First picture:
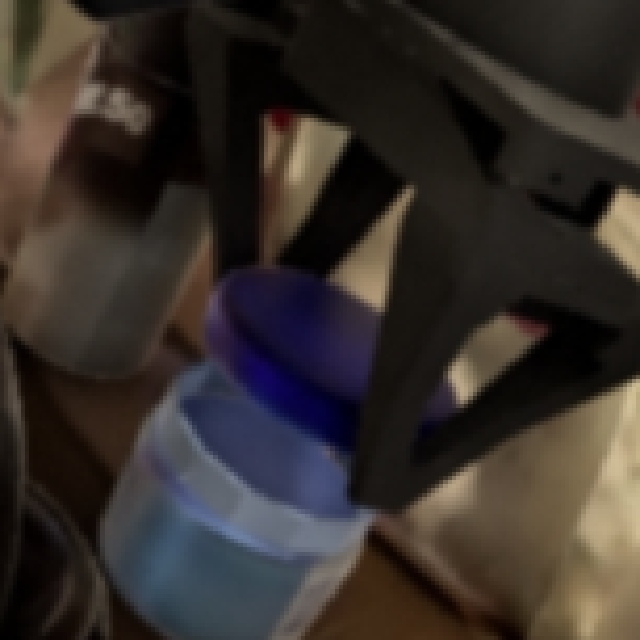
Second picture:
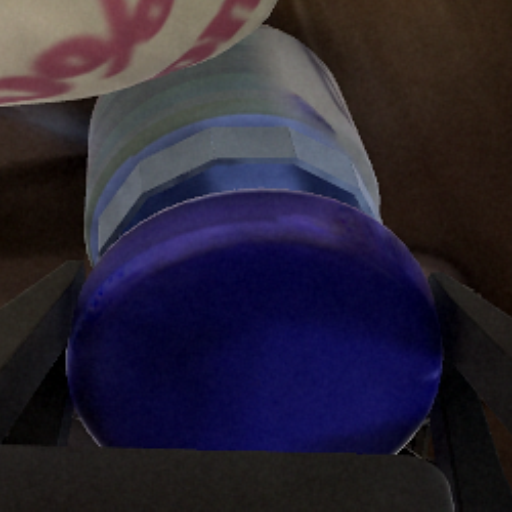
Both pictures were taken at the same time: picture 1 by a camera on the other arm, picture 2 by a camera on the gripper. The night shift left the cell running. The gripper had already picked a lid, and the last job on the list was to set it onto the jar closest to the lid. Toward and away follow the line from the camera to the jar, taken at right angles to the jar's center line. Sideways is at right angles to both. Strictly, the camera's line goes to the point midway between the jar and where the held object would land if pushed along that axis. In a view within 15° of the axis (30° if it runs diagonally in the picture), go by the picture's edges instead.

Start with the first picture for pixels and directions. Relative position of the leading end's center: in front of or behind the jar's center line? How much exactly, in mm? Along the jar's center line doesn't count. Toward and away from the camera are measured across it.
Behind, 2.4 mm
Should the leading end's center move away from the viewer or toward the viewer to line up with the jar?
Toward
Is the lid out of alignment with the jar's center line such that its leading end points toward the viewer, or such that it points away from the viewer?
Toward
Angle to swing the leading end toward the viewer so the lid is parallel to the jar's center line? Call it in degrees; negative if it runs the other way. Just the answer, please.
-5
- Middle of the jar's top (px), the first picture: (281, 437)
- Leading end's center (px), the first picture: (323, 388)
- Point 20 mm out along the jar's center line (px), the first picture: (316, 374)
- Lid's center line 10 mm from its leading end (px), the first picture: (339, 352)
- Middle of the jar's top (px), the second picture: (244, 278)
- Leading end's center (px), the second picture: (258, 325)
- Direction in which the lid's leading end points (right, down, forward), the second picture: [-0.04, -0.44, 0.89]
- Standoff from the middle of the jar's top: 16.3 mm
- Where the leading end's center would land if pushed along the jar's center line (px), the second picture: (246, 262)
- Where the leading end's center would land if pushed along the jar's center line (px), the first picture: (294, 438)
